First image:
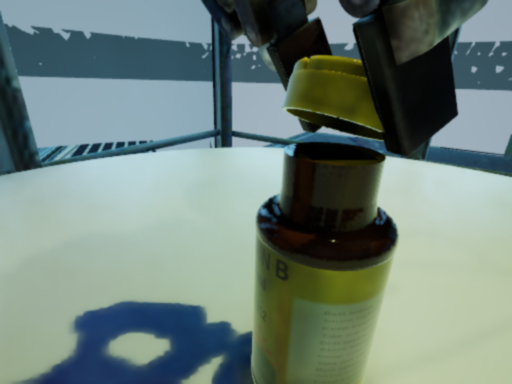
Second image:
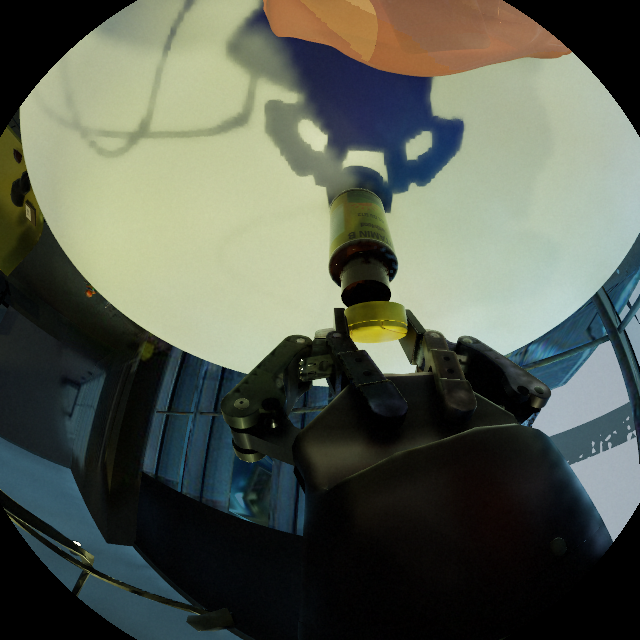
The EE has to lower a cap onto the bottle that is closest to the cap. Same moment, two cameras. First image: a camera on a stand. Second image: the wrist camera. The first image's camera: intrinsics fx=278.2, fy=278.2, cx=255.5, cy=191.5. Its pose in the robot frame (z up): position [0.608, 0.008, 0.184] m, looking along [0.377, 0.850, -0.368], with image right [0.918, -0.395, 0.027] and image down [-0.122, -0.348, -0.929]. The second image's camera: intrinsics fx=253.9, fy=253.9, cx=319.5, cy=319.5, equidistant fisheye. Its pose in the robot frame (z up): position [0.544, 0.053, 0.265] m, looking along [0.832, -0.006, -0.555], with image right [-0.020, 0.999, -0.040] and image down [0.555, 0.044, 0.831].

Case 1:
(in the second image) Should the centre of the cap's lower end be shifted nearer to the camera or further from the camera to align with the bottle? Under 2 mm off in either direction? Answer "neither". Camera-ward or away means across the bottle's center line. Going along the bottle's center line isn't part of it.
nearer
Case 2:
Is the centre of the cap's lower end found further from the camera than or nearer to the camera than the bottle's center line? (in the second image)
further
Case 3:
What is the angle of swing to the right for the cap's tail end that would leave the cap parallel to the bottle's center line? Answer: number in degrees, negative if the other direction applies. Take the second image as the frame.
1
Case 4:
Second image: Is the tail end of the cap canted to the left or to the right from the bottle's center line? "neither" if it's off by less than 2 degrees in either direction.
neither
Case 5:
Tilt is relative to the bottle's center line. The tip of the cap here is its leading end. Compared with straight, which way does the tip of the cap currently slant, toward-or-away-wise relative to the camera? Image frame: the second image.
Toward the camera
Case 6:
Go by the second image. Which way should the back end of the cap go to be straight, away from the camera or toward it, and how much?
Toward the camera, 18 degrees.
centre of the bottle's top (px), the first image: (332, 151)
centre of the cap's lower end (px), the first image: (336, 125)
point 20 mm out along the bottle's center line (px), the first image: (341, 86)
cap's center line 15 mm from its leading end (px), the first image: (352, 80)
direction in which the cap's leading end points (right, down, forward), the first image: [-0.29, 0.94, 0.19]
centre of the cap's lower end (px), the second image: (374, 311)
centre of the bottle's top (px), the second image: (366, 296)
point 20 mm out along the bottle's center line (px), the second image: (368, 323)
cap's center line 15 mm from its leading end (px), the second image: (376, 334)
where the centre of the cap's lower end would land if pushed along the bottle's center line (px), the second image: (373, 302)
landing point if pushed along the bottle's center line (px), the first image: (334, 147)
